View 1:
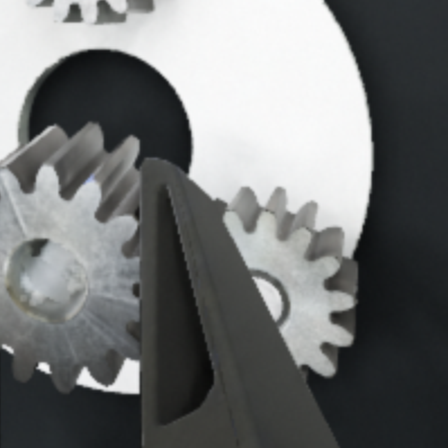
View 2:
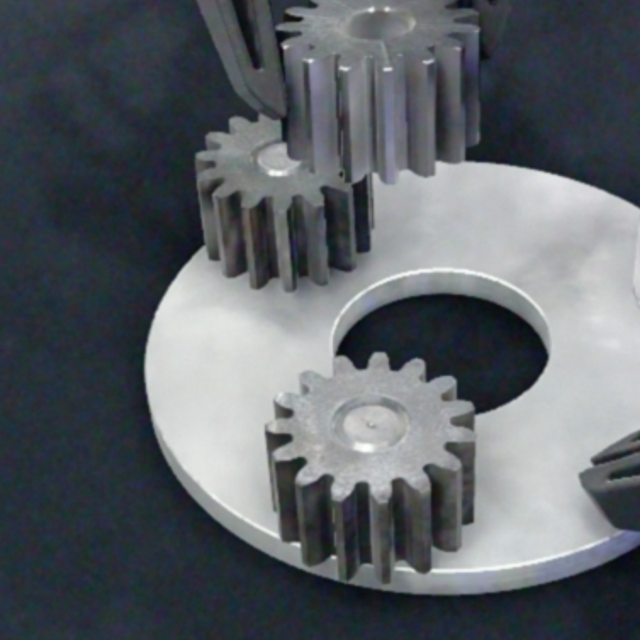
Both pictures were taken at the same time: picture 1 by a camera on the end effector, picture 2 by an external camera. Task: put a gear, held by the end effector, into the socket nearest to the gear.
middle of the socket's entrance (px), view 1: [100, 141]
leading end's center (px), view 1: [90, 221]
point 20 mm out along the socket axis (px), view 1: [75, 153]
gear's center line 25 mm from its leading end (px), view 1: [47, 277]
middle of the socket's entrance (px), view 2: [440, 340]
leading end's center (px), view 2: [380, 136]
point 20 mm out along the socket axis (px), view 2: [440, 274]
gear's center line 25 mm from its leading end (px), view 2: [377, 28]
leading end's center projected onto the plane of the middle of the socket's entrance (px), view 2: [386, 310]
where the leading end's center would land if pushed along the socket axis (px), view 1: [153, 173]
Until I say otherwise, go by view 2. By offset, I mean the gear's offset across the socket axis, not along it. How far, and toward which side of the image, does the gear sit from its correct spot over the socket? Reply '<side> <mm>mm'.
left 12mm
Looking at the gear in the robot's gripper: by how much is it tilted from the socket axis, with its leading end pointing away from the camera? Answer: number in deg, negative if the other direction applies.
-8
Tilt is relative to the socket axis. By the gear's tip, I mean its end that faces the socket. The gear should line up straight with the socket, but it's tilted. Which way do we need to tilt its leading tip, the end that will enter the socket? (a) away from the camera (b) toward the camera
a
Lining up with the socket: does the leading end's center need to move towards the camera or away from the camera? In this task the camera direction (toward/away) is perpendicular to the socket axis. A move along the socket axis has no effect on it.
towards
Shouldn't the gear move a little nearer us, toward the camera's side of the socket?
Yes
